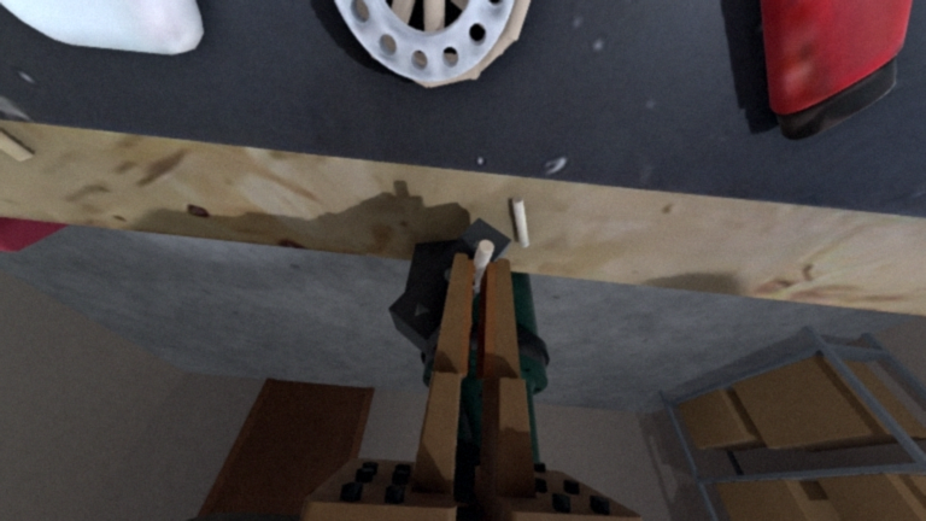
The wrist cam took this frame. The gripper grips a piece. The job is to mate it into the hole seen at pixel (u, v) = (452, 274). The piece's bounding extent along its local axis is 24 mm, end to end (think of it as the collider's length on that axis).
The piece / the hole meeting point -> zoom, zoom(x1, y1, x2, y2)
zoom(400, 210, 530, 340)
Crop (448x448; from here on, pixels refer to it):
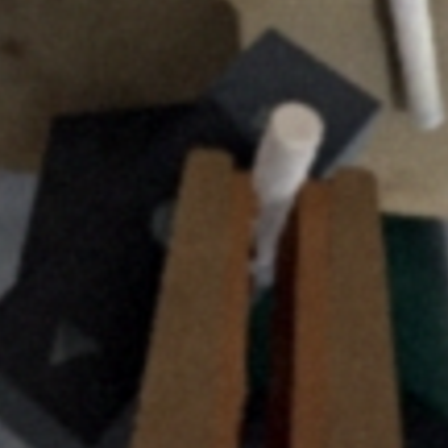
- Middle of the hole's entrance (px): (179, 223)
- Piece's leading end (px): (253, 247)
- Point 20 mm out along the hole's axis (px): (197, 127)
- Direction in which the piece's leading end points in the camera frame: [-0.12, 0.53, 0.84]
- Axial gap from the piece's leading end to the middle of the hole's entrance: 0.7 mm
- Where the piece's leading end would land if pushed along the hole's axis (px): (252, 250)

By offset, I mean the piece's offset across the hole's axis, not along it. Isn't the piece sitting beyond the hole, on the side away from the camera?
No

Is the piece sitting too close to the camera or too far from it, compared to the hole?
Too close

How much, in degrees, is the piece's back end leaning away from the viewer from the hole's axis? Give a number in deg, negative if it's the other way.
+3
